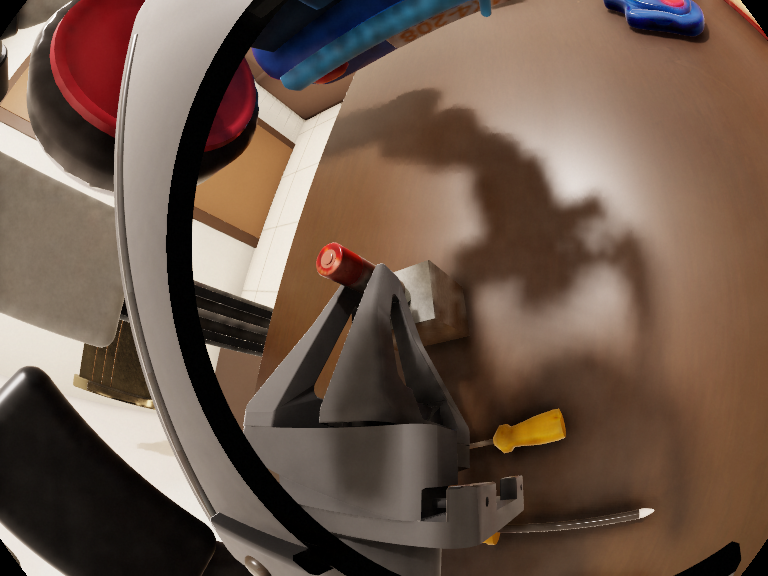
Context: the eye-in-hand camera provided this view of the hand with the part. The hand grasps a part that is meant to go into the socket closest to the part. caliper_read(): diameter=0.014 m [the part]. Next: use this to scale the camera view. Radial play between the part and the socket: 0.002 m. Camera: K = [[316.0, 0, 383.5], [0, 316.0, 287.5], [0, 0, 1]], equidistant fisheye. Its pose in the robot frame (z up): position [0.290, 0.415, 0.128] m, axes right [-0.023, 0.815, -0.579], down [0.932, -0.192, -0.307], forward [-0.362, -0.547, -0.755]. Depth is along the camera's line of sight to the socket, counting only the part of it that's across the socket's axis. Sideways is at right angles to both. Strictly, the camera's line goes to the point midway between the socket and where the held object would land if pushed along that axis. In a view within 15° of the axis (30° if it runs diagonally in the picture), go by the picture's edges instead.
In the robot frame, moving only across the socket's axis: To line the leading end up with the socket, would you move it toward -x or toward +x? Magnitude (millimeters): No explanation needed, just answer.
+x, 3 mm
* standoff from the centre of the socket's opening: 6 mm
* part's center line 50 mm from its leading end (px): [326, 258]
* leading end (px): [393, 292]

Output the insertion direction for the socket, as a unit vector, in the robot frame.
[0.00, 0.00, -1.00]

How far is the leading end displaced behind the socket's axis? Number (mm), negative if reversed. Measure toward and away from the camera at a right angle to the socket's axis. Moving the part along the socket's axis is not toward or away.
0

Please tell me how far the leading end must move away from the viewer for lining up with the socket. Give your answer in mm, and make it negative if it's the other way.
0

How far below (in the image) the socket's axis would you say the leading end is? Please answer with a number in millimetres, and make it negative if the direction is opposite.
-4

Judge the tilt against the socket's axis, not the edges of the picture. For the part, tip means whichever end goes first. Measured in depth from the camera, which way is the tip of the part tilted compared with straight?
Away from the camera

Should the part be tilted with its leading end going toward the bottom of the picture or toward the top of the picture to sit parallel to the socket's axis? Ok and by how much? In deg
down, 1°

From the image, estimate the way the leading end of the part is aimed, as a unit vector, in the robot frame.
[-0.05, -0.05, -1.00]

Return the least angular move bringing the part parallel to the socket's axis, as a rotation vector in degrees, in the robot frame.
[3, -3, 0]
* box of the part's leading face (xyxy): [382, 279, 405, 305]
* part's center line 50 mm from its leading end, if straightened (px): [322, 254]
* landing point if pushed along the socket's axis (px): [399, 295]
